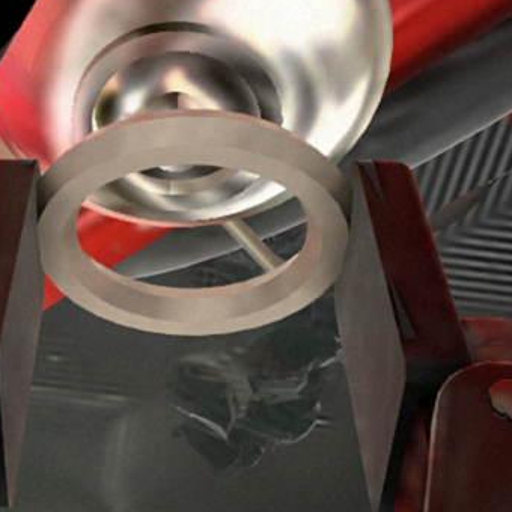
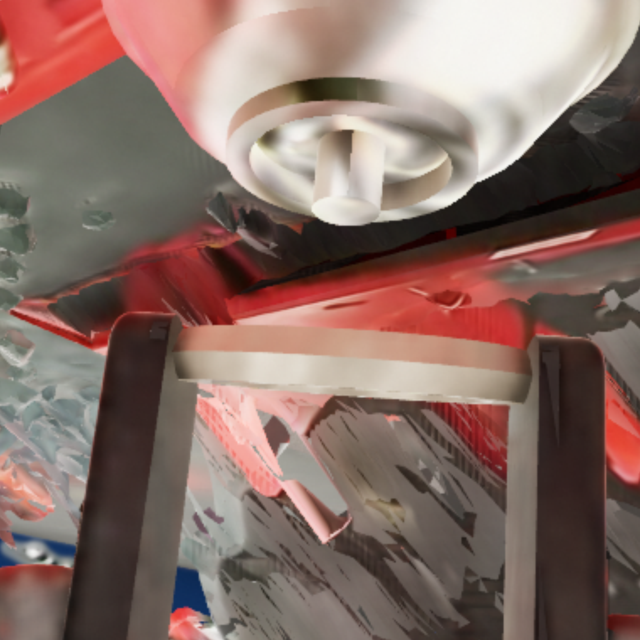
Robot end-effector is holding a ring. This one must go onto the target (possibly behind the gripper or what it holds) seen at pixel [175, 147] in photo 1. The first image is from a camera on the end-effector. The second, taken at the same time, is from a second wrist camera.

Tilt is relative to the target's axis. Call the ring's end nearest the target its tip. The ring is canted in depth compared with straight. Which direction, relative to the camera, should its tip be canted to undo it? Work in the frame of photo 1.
Away from the camera
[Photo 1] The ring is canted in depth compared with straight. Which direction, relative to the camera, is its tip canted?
Toward the camera
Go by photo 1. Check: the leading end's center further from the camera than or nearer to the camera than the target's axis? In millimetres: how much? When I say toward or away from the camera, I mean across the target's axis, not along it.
0.4 mm nearer
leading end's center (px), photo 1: (190, 215)
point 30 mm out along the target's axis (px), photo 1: (173, 287)
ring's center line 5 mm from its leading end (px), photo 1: (190, 247)
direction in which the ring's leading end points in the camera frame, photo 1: [0.06, -0.78, 0.62]
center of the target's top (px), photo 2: (345, 211)
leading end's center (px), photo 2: (352, 343)
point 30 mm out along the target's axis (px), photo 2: (323, 461)
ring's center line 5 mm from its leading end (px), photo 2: (349, 387)
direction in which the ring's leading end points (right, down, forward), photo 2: [0.07, -1.00, 0.06]
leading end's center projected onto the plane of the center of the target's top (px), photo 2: (363, 210)
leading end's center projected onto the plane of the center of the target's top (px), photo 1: (190, 145)
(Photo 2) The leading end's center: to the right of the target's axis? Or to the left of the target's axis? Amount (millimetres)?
2.0 mm right
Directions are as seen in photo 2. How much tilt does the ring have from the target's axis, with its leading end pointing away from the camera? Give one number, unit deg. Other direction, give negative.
-14.5
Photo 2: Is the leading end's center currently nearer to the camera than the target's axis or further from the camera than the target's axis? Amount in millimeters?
0.5 mm nearer
